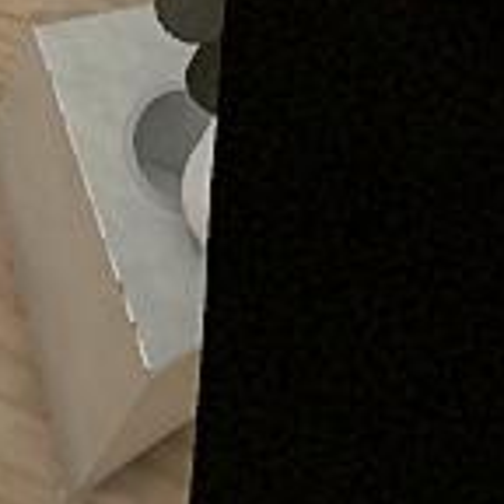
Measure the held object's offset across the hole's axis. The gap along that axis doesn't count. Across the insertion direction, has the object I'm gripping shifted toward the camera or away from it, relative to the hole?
It has shifted toward the camera.
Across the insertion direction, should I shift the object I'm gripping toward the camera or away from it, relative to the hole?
I should shift it away from the camera.
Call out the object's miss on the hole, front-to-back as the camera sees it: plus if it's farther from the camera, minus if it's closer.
-11 mm
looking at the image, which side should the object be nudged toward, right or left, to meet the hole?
left
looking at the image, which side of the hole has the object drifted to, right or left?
right
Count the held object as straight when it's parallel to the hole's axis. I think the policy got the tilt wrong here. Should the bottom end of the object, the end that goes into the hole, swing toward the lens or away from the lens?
toward
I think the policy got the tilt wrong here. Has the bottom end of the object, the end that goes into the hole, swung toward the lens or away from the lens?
away
